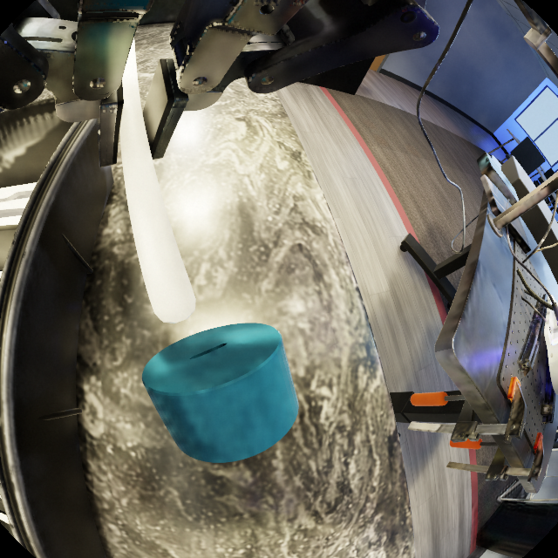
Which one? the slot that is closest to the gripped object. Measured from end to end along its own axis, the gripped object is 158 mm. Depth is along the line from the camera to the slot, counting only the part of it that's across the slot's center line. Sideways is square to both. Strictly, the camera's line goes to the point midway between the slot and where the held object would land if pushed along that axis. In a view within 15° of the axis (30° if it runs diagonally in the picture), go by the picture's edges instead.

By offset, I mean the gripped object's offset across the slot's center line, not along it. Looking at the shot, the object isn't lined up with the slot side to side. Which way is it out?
Left
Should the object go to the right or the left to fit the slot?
It should go to the right.
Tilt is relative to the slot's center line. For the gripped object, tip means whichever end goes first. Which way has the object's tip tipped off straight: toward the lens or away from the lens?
Toward the lens, by 14°.
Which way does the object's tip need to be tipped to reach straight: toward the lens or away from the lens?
Away from the lens, by 14°.
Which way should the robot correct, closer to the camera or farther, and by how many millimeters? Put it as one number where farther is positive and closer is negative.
+8.0 mm
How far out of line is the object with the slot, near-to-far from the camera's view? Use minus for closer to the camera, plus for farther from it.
-8.0 mm
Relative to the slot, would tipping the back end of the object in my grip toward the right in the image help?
Yes
